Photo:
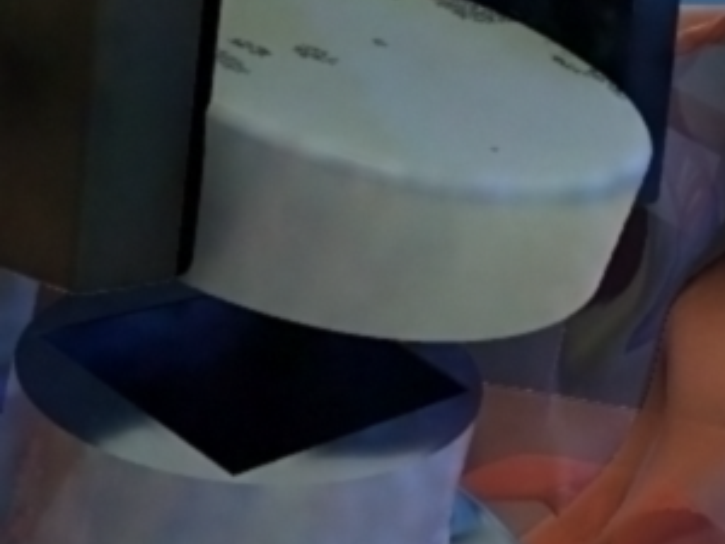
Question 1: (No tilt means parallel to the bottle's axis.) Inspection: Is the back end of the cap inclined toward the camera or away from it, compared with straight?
The back end is inclined 3° toward the camera.
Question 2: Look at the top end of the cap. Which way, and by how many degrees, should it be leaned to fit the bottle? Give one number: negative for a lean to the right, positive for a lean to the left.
+5°
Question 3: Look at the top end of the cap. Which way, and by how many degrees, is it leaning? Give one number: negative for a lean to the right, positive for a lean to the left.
-5°
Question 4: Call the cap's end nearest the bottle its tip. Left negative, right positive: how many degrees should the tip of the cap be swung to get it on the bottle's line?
5°
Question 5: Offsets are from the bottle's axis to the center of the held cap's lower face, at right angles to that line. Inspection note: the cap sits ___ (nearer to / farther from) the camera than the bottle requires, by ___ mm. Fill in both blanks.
Farther from, 3 mm
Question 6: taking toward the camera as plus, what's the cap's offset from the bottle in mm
-3 mm
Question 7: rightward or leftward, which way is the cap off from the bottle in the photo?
rightward
